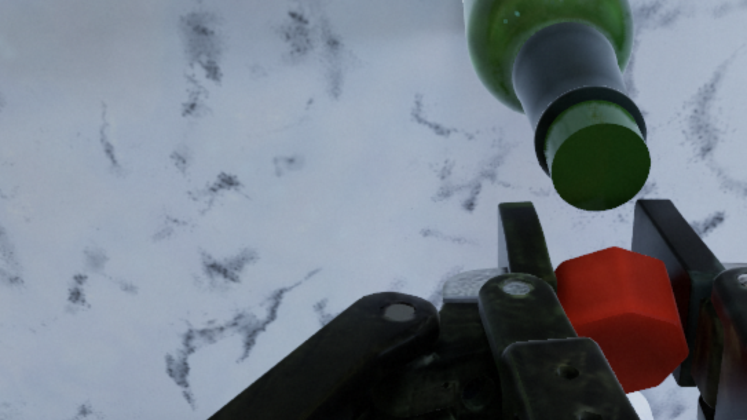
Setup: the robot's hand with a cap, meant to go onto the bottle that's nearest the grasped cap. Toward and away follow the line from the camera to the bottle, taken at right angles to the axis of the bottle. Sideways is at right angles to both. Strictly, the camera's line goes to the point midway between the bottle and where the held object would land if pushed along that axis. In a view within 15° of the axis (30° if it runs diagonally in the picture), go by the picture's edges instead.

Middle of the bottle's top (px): (600, 168)
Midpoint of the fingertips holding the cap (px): (580, 245)
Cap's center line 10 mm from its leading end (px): (614, 337)
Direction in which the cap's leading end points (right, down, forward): [0.00, -0.67, 0.74]
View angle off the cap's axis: 48°
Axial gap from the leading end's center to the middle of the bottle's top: 27 mm
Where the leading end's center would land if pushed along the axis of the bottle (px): (581, 219)
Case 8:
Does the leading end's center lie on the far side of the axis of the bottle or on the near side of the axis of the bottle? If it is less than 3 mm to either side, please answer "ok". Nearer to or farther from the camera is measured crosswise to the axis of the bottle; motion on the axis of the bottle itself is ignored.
Far side
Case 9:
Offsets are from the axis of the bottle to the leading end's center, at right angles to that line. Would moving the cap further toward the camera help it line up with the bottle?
Yes
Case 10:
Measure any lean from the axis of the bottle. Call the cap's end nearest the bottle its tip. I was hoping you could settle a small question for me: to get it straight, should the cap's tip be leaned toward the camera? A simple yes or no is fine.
No
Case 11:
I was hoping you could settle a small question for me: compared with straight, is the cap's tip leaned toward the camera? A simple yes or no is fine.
Yes
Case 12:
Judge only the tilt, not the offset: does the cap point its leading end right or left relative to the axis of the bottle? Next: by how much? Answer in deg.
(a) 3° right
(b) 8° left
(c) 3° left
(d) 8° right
a
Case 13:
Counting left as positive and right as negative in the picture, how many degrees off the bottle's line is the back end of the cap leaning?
3°
